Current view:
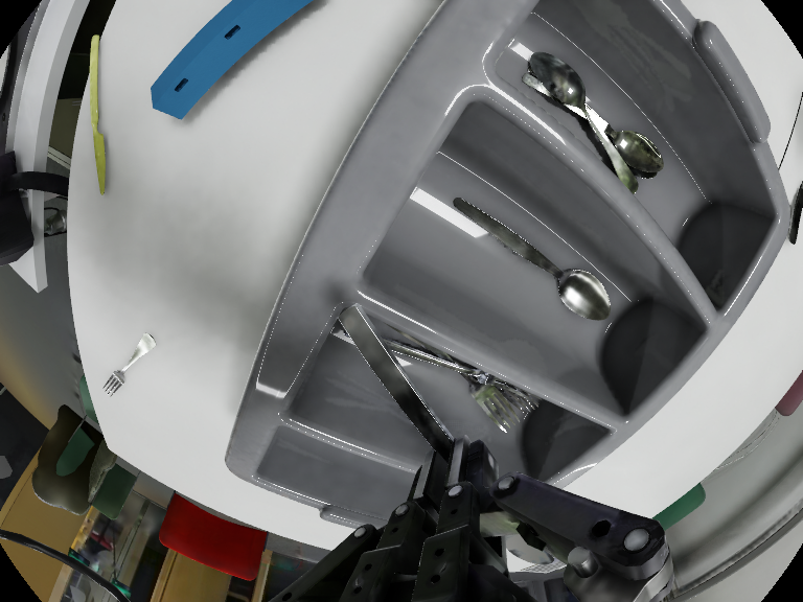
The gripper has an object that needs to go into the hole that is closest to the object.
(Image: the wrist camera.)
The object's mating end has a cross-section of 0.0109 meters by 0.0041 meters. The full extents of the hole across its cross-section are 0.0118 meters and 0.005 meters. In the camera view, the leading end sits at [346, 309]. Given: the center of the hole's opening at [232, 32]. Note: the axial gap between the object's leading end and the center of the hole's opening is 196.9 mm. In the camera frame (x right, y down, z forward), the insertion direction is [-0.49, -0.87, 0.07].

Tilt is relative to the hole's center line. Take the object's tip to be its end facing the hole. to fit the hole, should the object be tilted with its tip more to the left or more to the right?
right
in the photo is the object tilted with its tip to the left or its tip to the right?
left
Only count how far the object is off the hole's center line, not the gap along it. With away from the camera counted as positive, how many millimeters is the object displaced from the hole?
5.5 mm
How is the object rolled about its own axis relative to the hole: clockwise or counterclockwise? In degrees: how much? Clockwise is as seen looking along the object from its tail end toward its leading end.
Clockwise, 1°
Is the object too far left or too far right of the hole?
left
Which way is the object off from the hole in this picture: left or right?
left
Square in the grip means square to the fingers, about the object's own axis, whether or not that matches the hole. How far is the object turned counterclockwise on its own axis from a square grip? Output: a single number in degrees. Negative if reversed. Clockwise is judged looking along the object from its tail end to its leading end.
0
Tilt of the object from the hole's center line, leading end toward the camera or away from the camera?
Toward
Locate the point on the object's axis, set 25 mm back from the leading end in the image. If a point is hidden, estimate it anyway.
[382, 359]
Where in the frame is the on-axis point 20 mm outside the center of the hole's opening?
[238, 44]
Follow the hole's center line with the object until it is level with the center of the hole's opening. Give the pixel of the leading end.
[222, 44]
